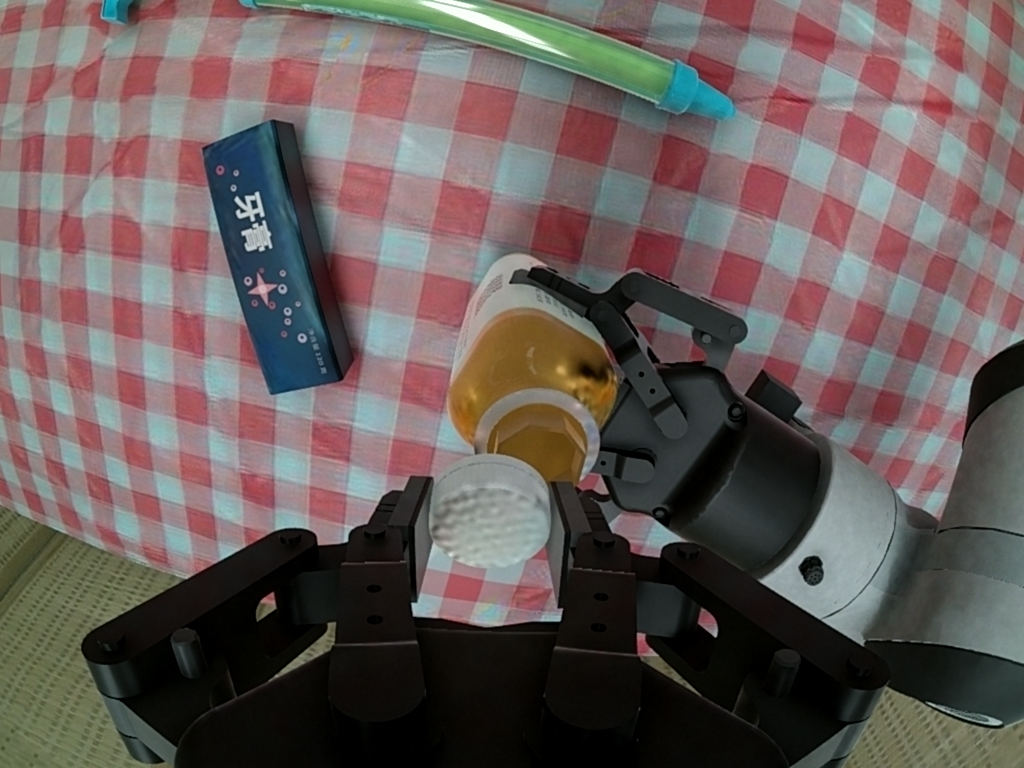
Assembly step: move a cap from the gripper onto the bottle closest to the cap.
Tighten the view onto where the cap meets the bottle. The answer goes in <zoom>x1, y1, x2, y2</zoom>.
<zoom>360, 340, 660, 640</zoom>
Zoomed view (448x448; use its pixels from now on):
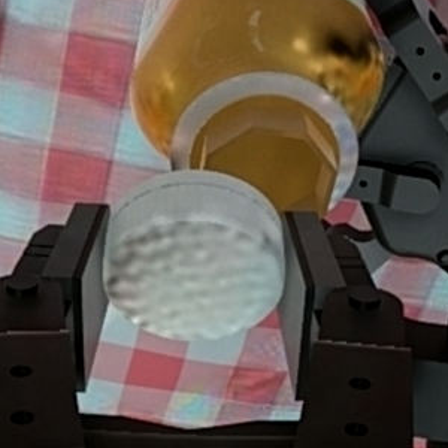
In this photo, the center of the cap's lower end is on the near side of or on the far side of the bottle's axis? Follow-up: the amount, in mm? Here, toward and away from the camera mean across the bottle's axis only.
far side, 4.9 mm
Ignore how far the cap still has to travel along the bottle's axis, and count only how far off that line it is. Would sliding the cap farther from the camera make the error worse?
Yes
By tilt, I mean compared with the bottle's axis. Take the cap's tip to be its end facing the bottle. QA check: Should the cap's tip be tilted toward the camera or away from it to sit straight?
The tip should be tilted 5° away from the camera.
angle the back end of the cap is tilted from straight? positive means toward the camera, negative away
-5°
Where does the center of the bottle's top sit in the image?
(267, 187)
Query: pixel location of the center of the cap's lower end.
(194, 238)
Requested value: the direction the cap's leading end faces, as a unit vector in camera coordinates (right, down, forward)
[-0.01, -0.50, 0.87]
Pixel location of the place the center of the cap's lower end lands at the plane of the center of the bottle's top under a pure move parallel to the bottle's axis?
(196, 208)
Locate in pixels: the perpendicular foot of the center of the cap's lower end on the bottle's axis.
(270, 216)
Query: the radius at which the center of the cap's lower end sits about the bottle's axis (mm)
16.0 mm
